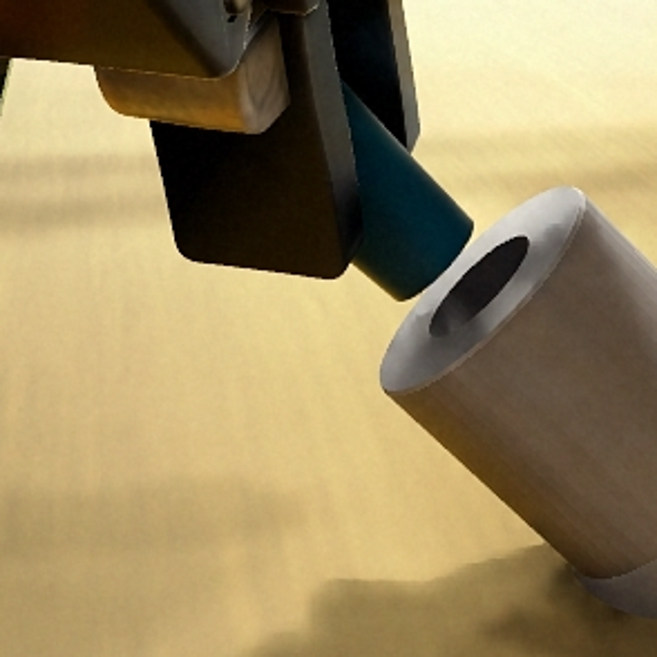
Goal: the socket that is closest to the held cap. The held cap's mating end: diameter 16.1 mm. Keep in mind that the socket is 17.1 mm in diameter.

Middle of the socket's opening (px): (478, 285)
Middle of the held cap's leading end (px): (436, 262)
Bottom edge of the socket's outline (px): (430, 335)
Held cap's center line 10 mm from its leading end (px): (378, 208)
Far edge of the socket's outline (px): (465, 273)
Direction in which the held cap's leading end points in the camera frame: [0.67, 0.68, 0.30]
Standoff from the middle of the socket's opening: 5.7 mm
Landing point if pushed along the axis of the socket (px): (468, 292)
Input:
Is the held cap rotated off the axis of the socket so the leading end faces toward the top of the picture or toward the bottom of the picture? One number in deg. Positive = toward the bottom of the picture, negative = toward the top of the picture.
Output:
-0.8
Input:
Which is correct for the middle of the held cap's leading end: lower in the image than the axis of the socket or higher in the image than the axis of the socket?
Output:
Lower
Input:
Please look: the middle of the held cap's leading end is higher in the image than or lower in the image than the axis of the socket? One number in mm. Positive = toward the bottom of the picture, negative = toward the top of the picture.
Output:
1.5
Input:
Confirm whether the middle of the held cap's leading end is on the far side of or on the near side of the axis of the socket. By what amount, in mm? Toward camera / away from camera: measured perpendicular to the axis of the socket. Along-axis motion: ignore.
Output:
Far side, 1.3 mm
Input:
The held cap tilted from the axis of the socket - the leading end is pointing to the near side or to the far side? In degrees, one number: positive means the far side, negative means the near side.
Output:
-1.0
